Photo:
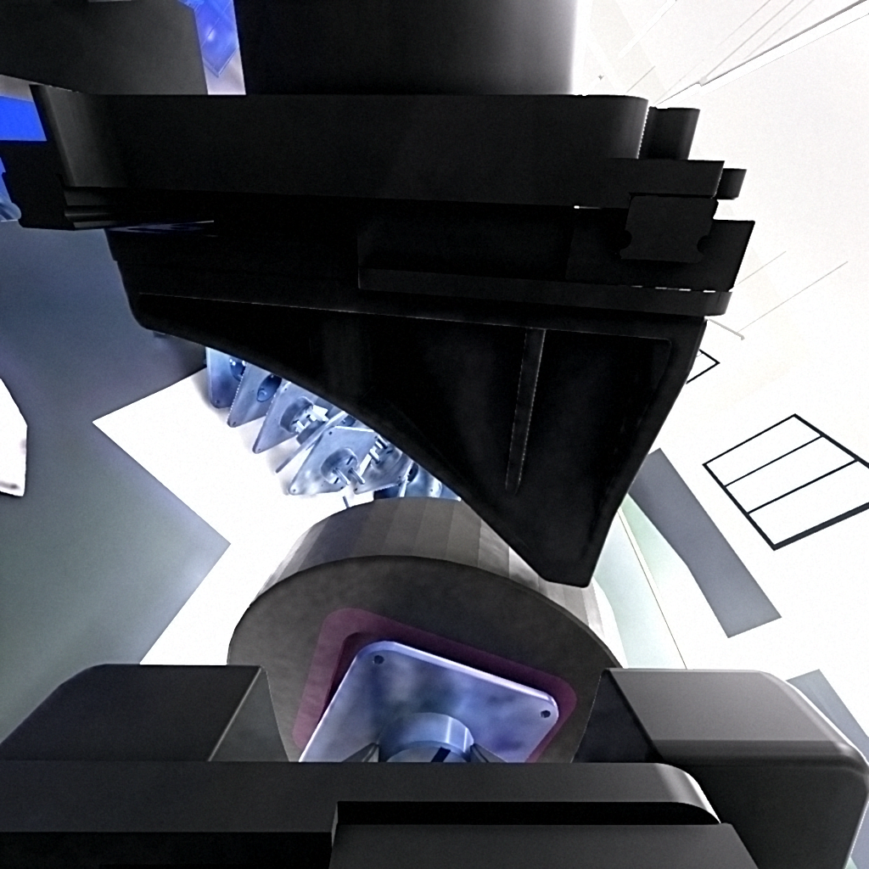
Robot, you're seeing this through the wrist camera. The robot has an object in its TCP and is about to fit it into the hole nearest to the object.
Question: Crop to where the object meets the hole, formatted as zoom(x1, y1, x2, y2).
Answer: zoom(140, 369, 640, 869)
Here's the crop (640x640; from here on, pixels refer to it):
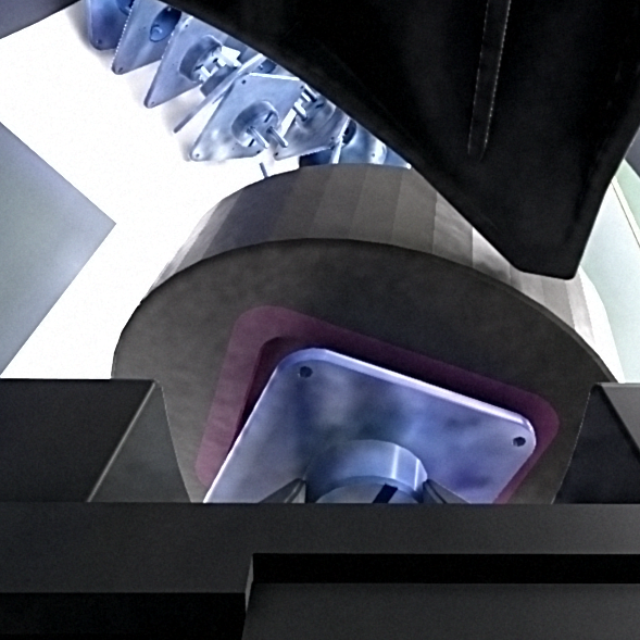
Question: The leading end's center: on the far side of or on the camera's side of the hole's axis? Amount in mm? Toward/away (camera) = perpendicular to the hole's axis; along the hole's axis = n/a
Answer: 8.8 mm to the camera's side
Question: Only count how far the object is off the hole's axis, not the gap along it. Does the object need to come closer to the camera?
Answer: No.
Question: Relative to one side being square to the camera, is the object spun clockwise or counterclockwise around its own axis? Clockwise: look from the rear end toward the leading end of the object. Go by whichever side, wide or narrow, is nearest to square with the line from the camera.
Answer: Clockwise
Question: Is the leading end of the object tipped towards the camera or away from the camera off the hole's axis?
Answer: Away
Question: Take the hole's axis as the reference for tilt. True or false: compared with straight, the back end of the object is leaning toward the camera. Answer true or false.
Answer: true
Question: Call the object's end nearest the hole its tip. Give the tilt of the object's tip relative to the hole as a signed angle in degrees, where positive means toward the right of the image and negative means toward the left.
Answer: -9°
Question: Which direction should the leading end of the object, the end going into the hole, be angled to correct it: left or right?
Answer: right
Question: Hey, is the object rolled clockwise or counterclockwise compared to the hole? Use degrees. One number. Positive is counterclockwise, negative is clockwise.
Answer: -8
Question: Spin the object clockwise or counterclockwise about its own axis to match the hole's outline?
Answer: Counterclockwise
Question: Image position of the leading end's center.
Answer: (365, 470)
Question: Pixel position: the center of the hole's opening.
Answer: (359, 451)
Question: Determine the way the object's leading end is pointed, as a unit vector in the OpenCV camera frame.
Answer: [-0.03, -0.36, 0.93]
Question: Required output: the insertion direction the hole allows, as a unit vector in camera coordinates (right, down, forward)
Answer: [0.14, -0.41, 0.90]
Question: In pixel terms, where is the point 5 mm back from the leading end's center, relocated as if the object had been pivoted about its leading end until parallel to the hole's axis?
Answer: (361, 491)
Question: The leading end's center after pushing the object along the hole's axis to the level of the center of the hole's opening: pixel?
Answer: (371, 432)
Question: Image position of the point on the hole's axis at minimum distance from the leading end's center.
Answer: (353, 489)
